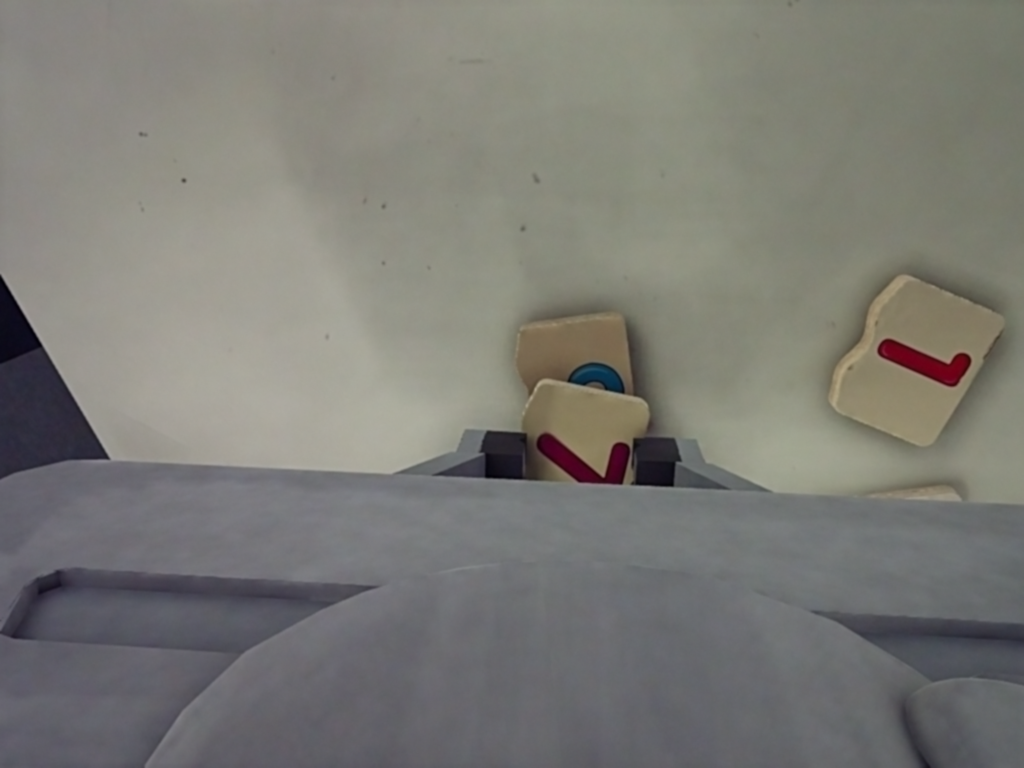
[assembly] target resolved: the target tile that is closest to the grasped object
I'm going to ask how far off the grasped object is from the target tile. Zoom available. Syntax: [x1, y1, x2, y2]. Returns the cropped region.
[440, 230, 870, 660]
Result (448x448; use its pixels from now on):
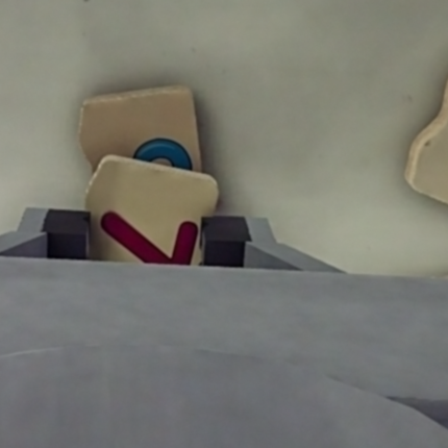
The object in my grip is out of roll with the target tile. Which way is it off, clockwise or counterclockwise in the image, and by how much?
Clockwise, by 20°.
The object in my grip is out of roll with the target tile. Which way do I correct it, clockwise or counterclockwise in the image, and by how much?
Counterclockwise, by 20°.
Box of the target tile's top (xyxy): [71, 87, 209, 243]
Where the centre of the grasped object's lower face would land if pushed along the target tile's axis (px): x=141, y=214
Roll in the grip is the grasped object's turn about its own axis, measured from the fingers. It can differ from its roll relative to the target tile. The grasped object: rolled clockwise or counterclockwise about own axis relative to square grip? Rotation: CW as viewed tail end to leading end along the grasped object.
Clockwise
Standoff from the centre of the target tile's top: 15 mm
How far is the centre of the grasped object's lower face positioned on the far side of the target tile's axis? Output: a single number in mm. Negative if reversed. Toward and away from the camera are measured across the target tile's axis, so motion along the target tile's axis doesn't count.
+12
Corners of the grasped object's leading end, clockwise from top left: x=94, y=151, x=219, y=177, x=184, y=324, x=64, y=298
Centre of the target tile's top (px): x=142, y=168
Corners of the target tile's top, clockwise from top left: x=71, y=103, x=192, y=87, x=209, y=230, x=95, y=243
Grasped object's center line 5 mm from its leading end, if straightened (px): x=139, y=248
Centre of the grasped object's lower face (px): x=140, y=239
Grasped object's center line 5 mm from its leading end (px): x=139, y=245
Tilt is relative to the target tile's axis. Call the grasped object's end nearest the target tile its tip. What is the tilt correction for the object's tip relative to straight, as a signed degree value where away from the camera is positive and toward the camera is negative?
-6°
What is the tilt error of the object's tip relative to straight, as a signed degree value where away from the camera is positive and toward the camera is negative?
+6°
